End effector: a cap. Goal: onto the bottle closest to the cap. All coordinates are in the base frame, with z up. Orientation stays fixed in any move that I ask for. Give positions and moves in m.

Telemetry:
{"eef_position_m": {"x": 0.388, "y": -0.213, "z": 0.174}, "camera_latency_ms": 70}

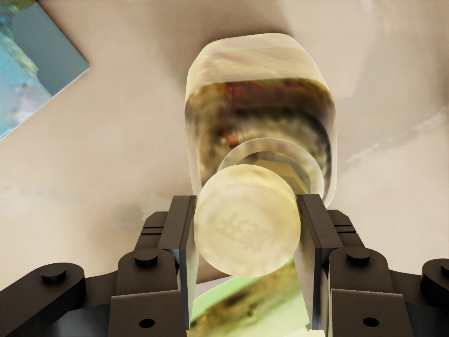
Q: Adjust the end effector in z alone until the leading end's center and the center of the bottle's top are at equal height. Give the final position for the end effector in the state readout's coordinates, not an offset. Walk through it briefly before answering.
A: Now at {"x": 0.388, "y": -0.213, "z": 0.174}
Move by {"x": 0.000, "y": 0.000, "z": -0.002}
x: 0.388 + 0.000 = 0.388
y: -0.213 + 0.000 = -0.213
z: 0.174 - 0.002 = 0.172
Final answer: {"x": 0.388, "y": -0.213, "z": 0.172}
